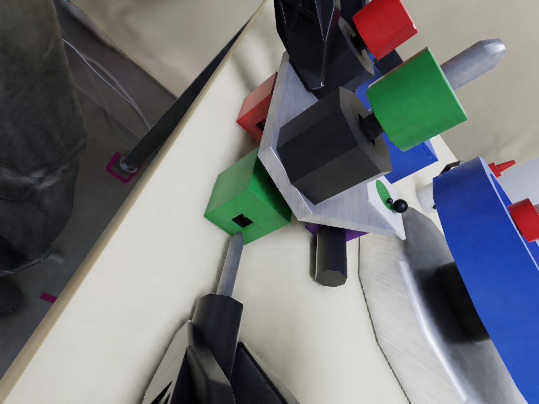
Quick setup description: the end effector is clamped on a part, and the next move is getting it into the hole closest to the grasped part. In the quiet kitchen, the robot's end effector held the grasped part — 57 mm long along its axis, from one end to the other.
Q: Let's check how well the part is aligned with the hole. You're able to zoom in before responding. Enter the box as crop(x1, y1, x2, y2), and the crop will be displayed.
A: crop(190, 180, 300, 290)
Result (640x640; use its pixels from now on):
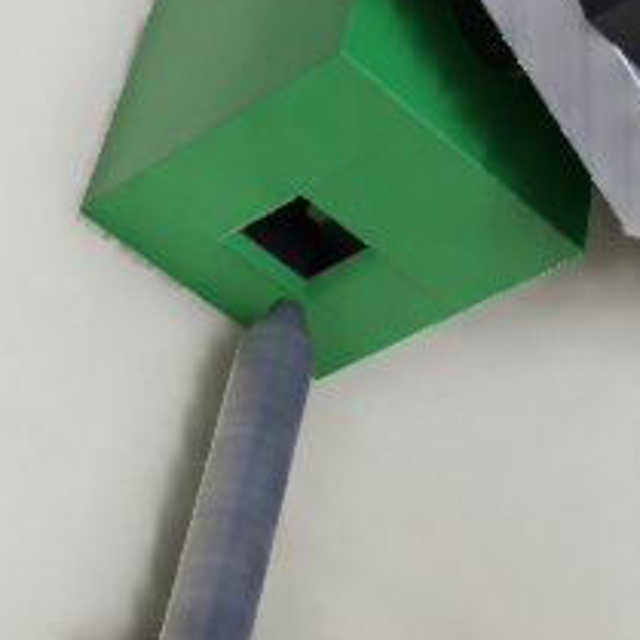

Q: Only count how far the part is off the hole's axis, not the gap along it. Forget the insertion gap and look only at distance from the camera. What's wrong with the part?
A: Too far from the camera.

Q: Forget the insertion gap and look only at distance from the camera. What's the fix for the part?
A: Move it toward the camera.

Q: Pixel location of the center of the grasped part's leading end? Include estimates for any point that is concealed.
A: [289, 304]

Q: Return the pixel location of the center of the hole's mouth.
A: [301, 245]

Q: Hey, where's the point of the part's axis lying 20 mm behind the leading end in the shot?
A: [221, 575]

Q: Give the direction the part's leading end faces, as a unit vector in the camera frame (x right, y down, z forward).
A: [0.13, -0.72, 0.68]

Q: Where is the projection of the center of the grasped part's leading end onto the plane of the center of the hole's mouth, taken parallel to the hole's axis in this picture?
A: [297, 273]
